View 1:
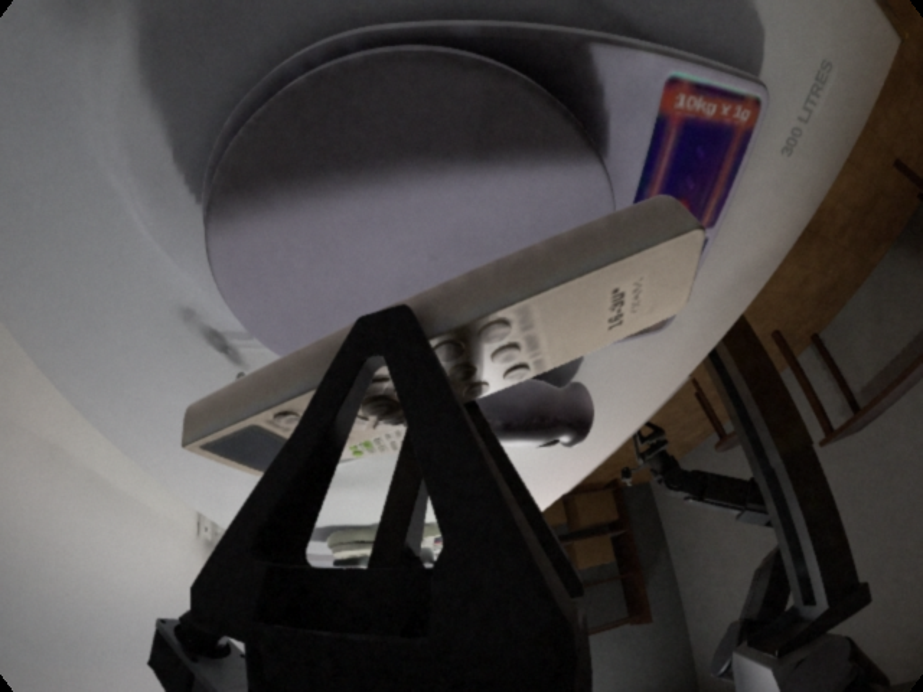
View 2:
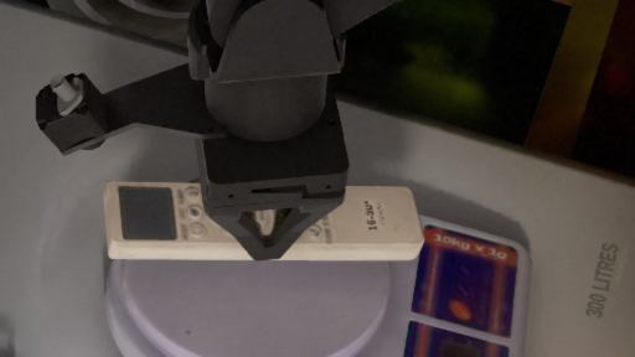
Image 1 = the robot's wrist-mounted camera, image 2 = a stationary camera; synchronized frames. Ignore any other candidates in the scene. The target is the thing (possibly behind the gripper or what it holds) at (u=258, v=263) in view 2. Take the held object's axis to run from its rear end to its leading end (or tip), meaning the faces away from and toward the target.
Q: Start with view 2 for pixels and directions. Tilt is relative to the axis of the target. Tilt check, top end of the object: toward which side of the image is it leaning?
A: Right

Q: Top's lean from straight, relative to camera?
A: 5° toward the camera.

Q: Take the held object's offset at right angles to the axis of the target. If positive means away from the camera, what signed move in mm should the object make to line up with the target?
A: +2 mm

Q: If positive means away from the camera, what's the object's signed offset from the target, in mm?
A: -2 mm
